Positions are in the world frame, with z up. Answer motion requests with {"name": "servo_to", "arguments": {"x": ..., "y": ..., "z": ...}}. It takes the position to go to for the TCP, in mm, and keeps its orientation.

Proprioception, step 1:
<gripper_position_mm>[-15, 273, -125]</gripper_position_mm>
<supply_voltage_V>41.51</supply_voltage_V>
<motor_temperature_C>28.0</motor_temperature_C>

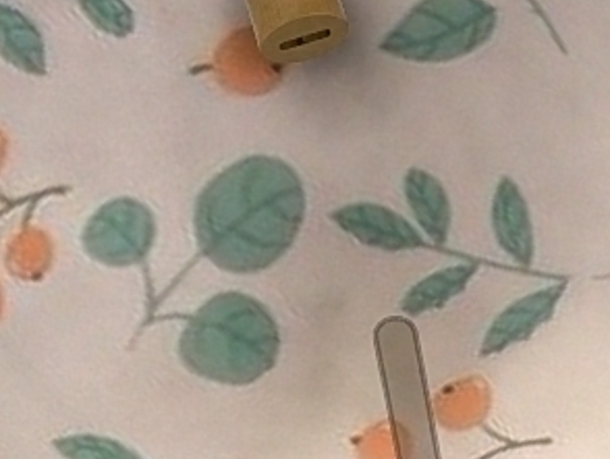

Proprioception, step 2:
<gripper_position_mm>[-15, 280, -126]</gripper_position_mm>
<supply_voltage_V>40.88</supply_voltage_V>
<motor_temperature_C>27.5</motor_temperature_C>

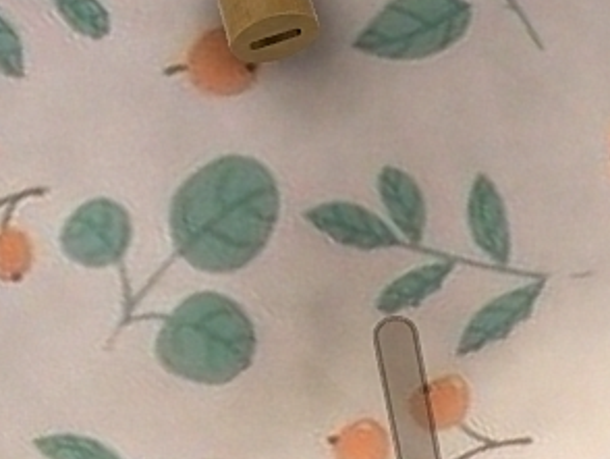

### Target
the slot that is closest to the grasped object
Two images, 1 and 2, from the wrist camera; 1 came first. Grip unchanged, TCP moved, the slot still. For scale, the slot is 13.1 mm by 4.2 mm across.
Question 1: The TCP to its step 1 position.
{"name": "servo_to", "arguments": {"x": -15, "y": 273, "z": -125}}
